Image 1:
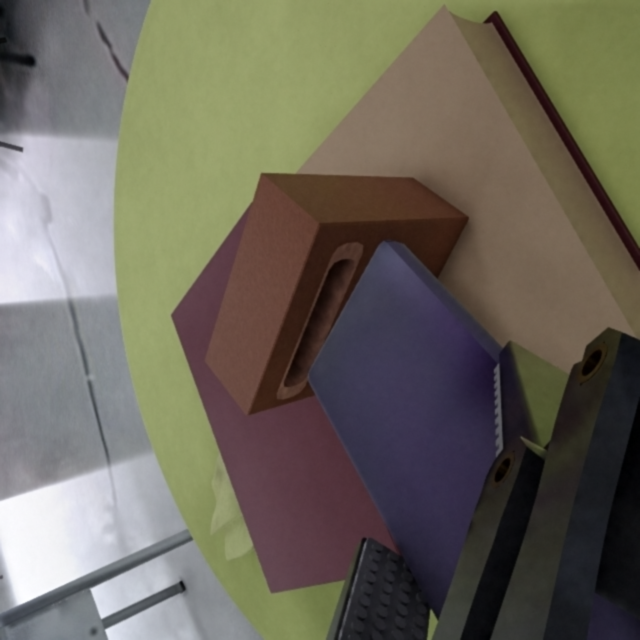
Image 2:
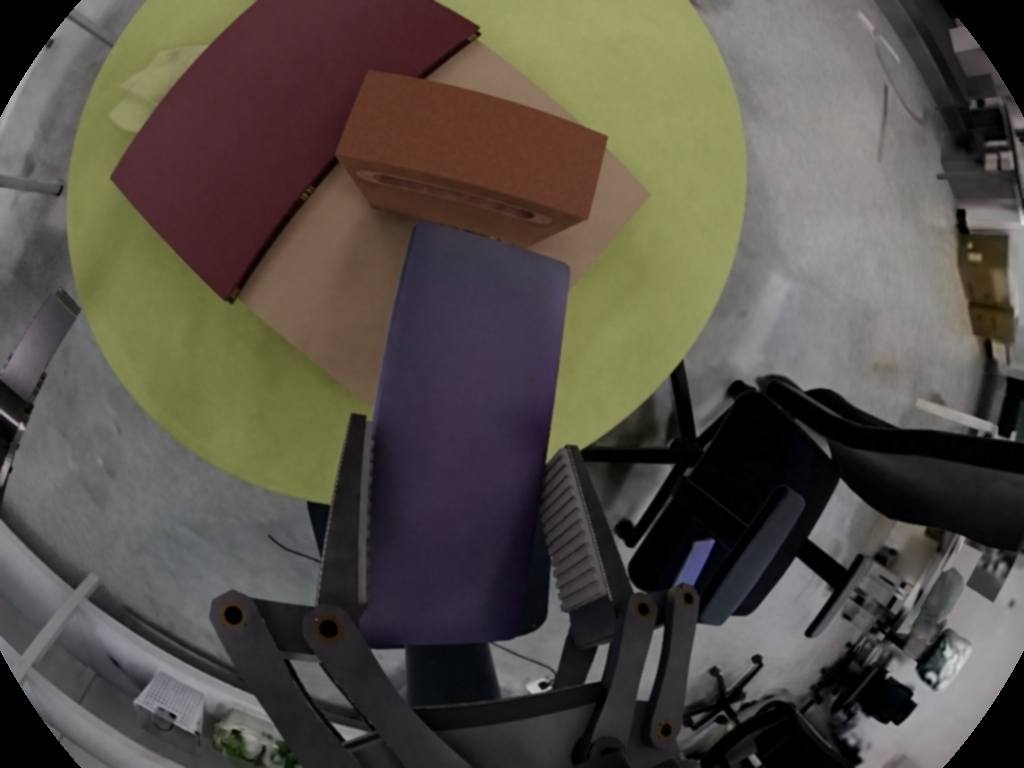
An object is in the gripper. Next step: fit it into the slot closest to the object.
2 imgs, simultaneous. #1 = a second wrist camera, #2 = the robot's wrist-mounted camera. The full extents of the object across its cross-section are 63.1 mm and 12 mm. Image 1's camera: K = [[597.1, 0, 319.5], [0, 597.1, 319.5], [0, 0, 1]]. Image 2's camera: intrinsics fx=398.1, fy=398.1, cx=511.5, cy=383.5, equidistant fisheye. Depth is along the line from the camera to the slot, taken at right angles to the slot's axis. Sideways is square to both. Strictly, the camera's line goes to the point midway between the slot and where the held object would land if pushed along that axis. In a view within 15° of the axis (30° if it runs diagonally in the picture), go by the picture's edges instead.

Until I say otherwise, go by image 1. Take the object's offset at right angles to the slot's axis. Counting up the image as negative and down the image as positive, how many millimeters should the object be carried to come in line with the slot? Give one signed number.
+13.2 mm

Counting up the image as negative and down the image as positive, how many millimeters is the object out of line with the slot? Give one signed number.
-13.2 mm

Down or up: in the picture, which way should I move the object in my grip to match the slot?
down

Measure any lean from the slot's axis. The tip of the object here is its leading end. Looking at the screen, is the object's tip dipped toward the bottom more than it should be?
No

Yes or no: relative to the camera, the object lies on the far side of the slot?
No

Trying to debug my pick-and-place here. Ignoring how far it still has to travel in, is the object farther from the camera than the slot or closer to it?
Closer

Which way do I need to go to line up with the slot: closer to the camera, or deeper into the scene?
Deeper into the scene.

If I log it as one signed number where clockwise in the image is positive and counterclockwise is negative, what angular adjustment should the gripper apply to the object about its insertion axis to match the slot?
-9°

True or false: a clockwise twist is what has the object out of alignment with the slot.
True

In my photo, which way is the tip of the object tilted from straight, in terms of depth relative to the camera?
Away from the camera

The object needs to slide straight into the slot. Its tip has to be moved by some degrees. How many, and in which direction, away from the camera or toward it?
15 degrees, toward the camera.

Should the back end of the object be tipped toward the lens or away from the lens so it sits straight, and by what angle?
Away from the lens, 15°
